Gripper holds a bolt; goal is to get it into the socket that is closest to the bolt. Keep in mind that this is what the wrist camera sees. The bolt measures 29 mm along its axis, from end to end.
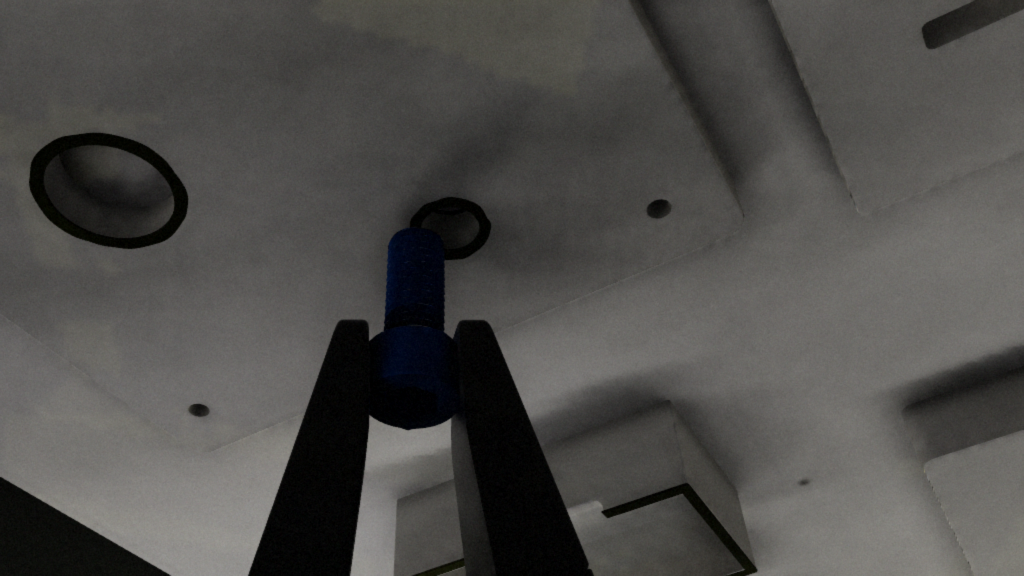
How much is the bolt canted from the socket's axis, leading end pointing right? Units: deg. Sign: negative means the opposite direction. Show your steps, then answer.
Leading end at [416, 243]
20 mm back along its center line: [413, 351]
If it were straight, that would be at [413, 345]
The difference has a component of 0.2 px left
At about 7.51 px/mm, that's 0.2 / 7.51 = 0.0 mm
Its rear end leans asin(0.0 / 20) = 0° that way
So: 0
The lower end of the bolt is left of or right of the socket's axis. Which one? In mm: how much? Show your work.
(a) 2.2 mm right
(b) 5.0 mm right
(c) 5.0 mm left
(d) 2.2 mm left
Leading end at [416, 243], socket at [450, 229]
Gap along the axis ≈ 4.5 mm
Pushed straight in, it lands at [417, 223]
Its miss has a component of 32.9 px left
Scale that way ≈ 6.62 px/mm
Offset = 32.9 / 6.62 = 5.0 mm
So: c
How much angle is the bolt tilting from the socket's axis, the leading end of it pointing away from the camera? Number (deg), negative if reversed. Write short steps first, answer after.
If it were straight, the bolt would be seen about 43° from end-on
It's seen about 46° from end-on
Its rear end leans 46 - 43 = 3° away from the camera, so its leading end points toward the camera
So: -3
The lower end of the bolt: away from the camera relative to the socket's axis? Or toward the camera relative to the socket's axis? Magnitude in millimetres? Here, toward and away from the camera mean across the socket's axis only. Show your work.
Leading end at [416, 243], socket at [450, 229]
Gap along the axis ≈ 4.5 mm
Pushed straight in, it lands at [417, 223]
Its miss has a component of 5.5 px toward the camera
Scale that way ≈ 4.95 px/mm
Offset = 5.5 / 4.95 = 1.1 mm
So: toward, 1.1 mm
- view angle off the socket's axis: 42°
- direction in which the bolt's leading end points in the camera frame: [-0.04, -0.75, 0.66]
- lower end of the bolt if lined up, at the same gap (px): [450, 249]
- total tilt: 4°
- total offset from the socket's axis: 5.1 mm
